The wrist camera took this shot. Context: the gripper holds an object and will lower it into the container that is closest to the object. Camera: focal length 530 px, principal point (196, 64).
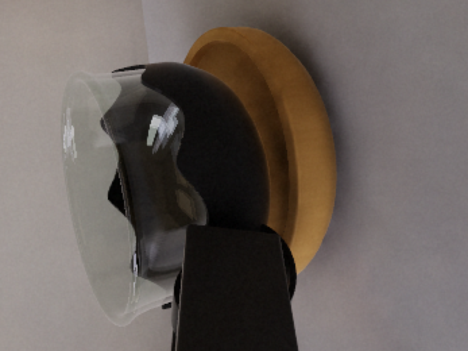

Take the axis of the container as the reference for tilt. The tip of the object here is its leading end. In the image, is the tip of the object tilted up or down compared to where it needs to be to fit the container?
up
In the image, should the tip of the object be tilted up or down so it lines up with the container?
down
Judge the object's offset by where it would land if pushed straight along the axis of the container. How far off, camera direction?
9 mm too close to the camera.
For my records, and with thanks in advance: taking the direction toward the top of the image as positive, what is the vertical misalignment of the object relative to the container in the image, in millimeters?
-3 mm
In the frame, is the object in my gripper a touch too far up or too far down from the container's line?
down
